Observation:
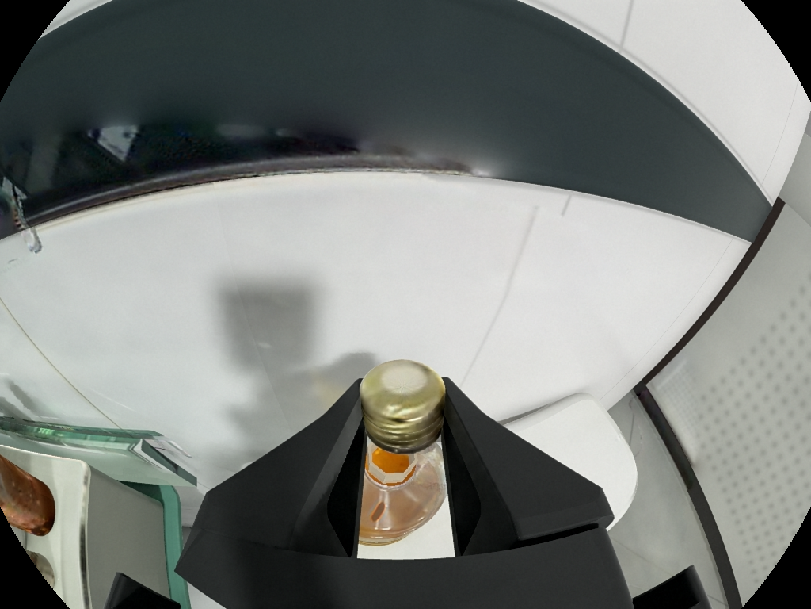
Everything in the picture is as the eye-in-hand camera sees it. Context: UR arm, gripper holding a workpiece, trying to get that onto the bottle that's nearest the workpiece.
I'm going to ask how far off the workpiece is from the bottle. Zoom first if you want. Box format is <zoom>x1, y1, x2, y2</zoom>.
<zoom>350, 360, 500, 510</zoom>
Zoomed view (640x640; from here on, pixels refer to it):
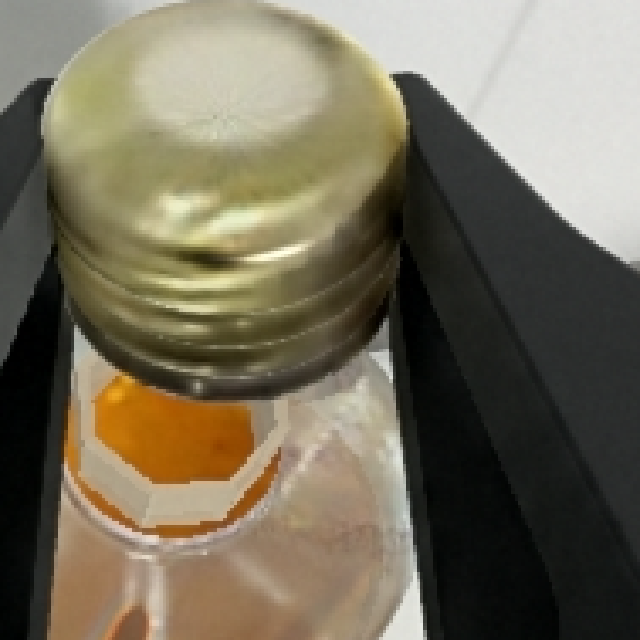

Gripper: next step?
Swing the workpiece's upper end 10° right and 9° to the near side, pivoting on its bottom. Shift the workpiece 1.7 mm to the near side. Then push it straight on.

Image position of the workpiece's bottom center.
[229, 258]

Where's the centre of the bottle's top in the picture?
[183, 399]

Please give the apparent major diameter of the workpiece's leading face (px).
339

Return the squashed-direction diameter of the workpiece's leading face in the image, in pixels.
269

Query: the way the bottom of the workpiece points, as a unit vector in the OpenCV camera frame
[-0.01, 0.83, 0.55]

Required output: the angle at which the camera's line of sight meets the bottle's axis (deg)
19

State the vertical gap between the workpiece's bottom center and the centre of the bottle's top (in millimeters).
34.1

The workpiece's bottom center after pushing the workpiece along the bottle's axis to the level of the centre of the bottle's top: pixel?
[187, 385]

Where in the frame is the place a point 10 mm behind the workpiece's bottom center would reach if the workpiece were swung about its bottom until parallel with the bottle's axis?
[245, 207]

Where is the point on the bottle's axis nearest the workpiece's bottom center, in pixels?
[224, 276]
